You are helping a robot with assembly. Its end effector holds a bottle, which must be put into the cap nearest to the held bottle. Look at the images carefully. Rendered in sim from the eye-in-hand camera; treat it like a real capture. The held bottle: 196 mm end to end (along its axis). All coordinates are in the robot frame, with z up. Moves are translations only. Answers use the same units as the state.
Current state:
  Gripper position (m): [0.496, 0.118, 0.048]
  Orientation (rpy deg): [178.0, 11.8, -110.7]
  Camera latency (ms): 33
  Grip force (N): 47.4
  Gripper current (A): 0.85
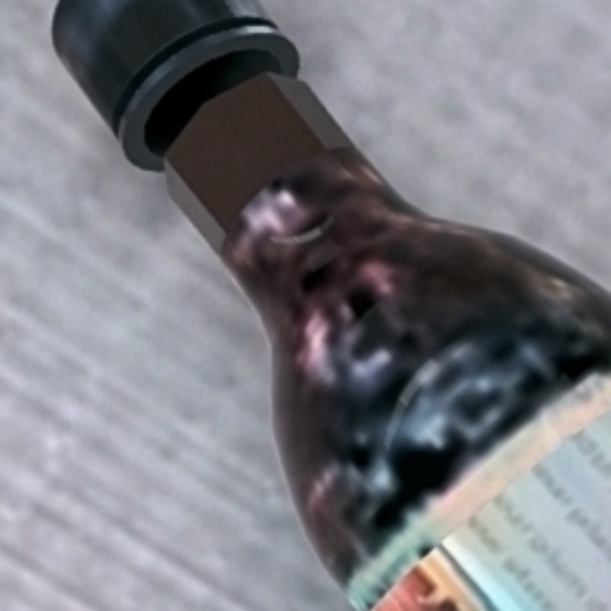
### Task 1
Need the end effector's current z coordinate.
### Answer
0.048
